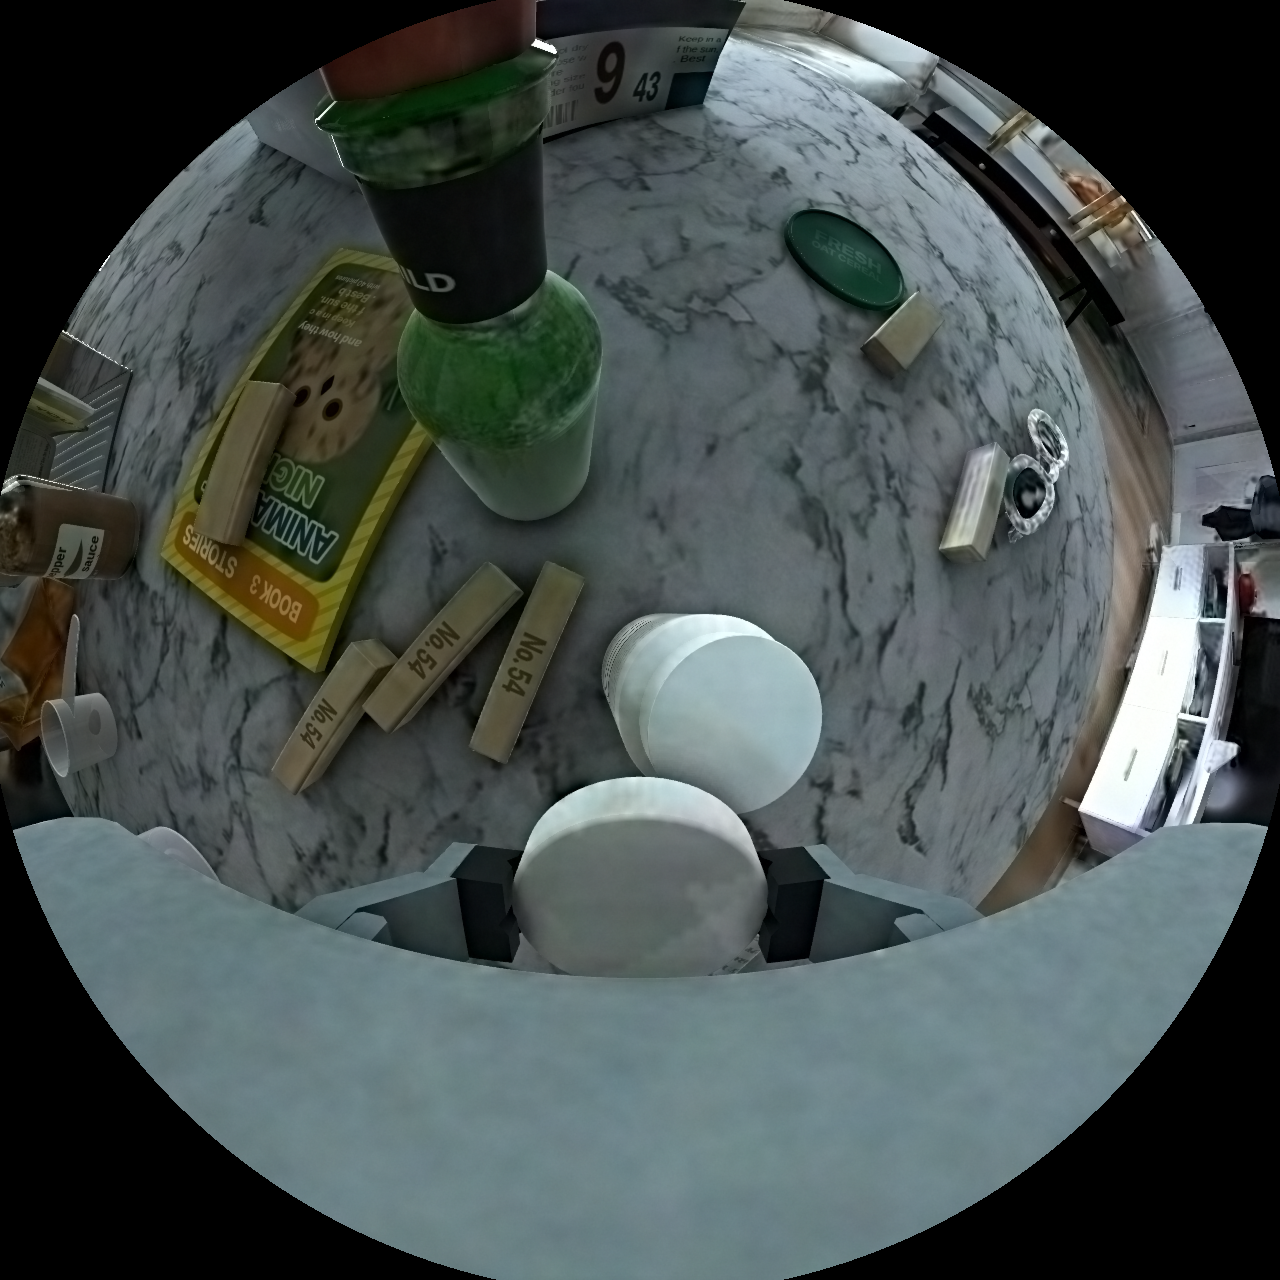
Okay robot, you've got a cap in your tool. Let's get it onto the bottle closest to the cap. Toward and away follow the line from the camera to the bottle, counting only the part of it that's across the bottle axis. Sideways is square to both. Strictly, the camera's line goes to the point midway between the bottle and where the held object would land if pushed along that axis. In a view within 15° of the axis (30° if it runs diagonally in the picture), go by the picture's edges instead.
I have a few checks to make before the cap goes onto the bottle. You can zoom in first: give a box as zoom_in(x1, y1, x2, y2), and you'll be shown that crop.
zoom_in(390, 540, 970, 1120)
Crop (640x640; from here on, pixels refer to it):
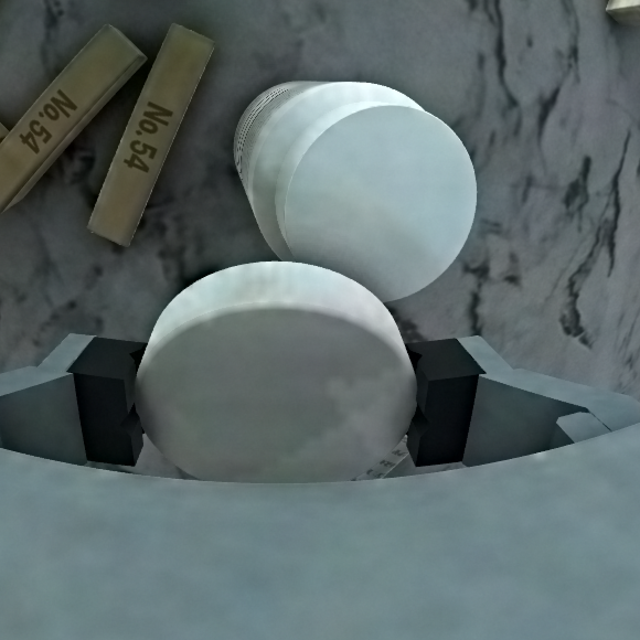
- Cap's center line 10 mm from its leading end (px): (275, 407)
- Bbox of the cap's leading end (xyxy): [149, 261, 402, 450]
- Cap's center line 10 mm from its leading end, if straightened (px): (284, 401)
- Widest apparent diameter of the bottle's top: 208 px
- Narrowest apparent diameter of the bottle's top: 184 px
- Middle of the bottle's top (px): (387, 209)
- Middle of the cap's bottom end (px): (275, 370)
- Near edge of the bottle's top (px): (337, 119)
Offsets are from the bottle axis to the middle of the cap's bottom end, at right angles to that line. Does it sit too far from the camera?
Yes.
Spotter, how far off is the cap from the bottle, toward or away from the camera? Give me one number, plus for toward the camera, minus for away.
-11.5 mm
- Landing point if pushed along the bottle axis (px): (268, 343)
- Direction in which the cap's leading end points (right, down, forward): [0.00, -0.18, 0.98]
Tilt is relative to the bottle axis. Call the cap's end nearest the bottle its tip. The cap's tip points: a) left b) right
b
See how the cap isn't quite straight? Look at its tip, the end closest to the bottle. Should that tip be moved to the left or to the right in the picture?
Left
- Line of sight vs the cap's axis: 40°
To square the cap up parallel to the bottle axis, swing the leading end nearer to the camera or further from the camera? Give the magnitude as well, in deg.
Further, 2°
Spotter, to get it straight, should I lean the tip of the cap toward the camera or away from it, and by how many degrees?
Away from the camera, 2°
